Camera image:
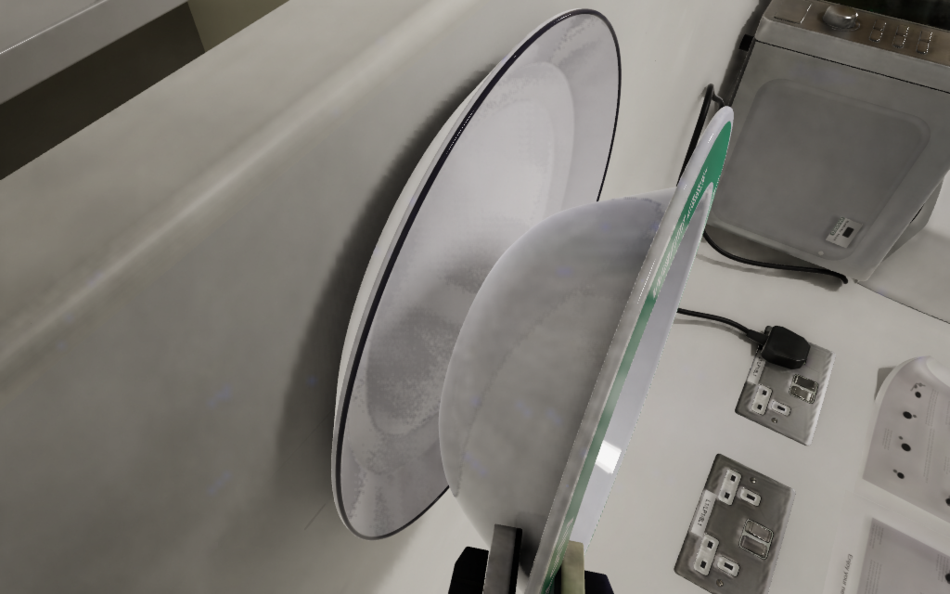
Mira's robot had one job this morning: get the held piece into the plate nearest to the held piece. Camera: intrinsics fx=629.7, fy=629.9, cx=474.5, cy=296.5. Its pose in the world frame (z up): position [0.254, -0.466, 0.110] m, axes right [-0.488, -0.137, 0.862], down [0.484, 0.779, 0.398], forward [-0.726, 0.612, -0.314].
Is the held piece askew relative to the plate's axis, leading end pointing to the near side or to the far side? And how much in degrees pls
Far side, 1 degree

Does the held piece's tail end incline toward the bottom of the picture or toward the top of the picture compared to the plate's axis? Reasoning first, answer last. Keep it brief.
Leading end at [494, 345]
30 mm back along its center line: [584, 380]
If it were straight, that would be at [581, 387]
The difference has a component of 7.7 px toward the top of the picture
At about 3.33 px/mm, that's 7.7 / 3.33 = 2.3 mm
Its tail end leans asin(2.3 / 30) = 4° that way, so its leading end points toward the bottom of the picture
=> Up

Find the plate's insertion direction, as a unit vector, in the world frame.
[0.00, 0.00, -1.00]

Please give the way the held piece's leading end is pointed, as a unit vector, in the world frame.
[0.04, 0.07, -1.00]

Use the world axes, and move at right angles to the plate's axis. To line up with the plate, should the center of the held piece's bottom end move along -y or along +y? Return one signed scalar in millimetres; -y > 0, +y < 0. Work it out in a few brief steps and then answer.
Move toward the bottom of the picture ≈ -18.3 mm, along [0.65, 0.76, 0.00]
Move to the far side ≈ 31.7 mm, along [-0.76, 0.65, 0.00]
y: -18.3 × 0.76 + 31.7 × 0.65 = 6.7 mm
=> -6.7

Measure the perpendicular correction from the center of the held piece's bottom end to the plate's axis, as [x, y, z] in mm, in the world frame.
[-36.0, 6.8, 0.0]

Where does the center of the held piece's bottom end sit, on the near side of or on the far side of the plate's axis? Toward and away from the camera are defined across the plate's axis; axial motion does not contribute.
Near side

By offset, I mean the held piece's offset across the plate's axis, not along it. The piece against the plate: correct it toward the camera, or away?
away
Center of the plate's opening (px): [508, 292]
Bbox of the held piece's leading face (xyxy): [434, 231, 542, 458]
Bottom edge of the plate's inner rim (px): [397, 530]
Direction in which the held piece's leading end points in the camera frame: [-0.89, -0.32, 0.33]
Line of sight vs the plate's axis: 74 degrees
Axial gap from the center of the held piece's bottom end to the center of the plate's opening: 12.1 mm
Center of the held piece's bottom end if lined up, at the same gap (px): [537, 305]
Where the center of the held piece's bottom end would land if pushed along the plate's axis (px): [461, 329]
